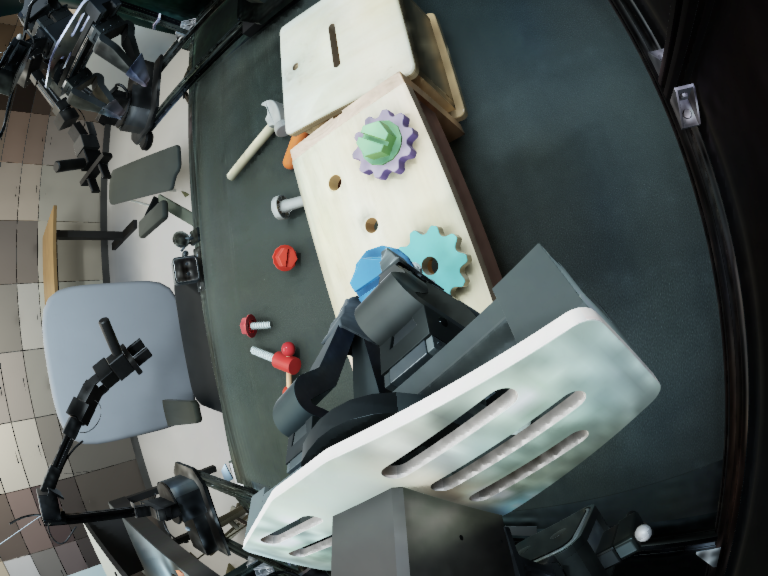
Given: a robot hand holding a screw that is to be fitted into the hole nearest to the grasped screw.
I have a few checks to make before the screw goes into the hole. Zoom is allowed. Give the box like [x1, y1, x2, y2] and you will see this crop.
[370, 220, 470, 320]
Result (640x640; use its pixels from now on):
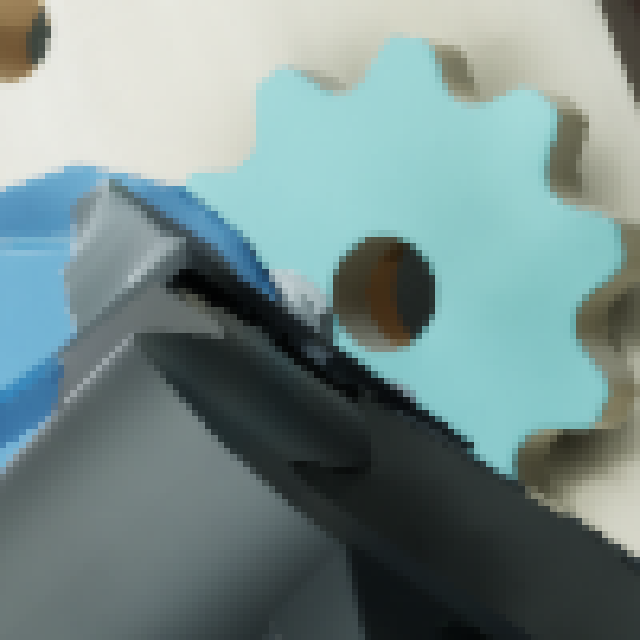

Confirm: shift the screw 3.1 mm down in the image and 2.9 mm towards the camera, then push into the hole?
No. That move goes the wrong way. Tilt the screw's back end 5.3° up in the image and 8.0° away from the camera, pivoting on its leading end. Shift the screw 3.1 mm up in the image and 2.9 mm towards the camera. Then slide it straight in.
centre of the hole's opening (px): (383,293)
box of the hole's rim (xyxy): [331, 235, 435, 351]
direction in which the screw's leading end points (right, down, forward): [0.41, -0.14, 0.90]
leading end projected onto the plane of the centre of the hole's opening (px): (357,324)
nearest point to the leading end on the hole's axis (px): (310,292)
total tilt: 9.6°
